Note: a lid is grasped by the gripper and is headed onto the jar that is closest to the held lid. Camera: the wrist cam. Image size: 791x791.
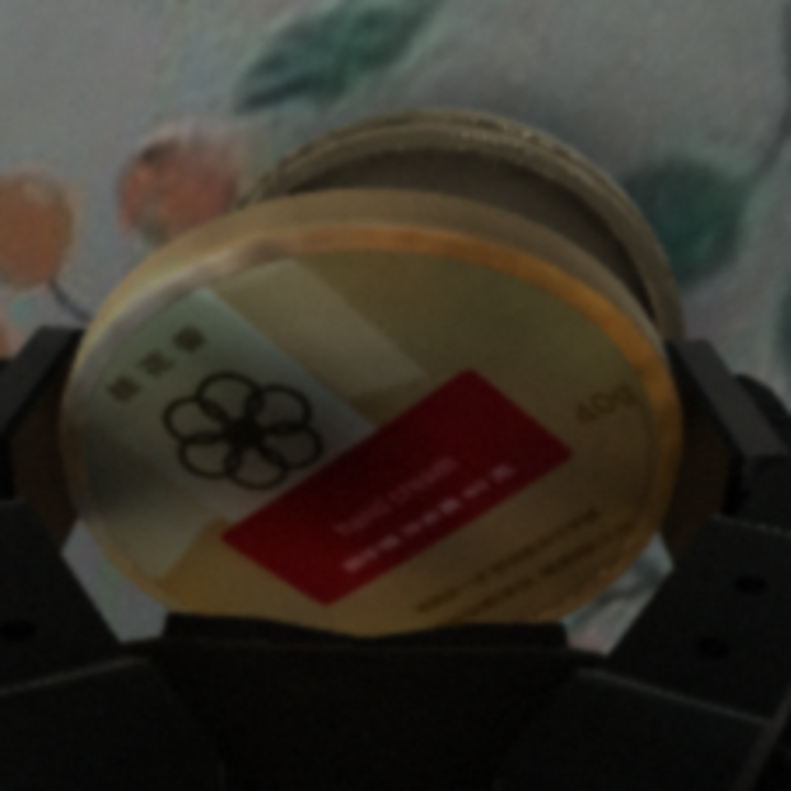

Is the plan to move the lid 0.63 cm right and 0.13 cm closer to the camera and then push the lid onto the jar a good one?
No. Swing the lid's tail end 6° left and 19° closer to the camera, pivoting on its leading end. Then make that move, and guide it straight on.
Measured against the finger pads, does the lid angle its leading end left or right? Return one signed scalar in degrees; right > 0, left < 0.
0
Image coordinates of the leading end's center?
[371, 446]
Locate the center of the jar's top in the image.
[429, 386]
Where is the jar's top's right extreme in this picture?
[682, 418]
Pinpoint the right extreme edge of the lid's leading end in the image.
[664, 461]
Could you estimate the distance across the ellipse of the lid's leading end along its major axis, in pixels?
603 px
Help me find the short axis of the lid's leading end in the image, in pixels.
440 px
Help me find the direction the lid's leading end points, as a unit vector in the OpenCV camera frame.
[0.05, -0.46, 0.89]
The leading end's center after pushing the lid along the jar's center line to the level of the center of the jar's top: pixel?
[383, 388]
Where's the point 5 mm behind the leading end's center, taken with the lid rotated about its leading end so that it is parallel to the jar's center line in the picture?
[367, 463]
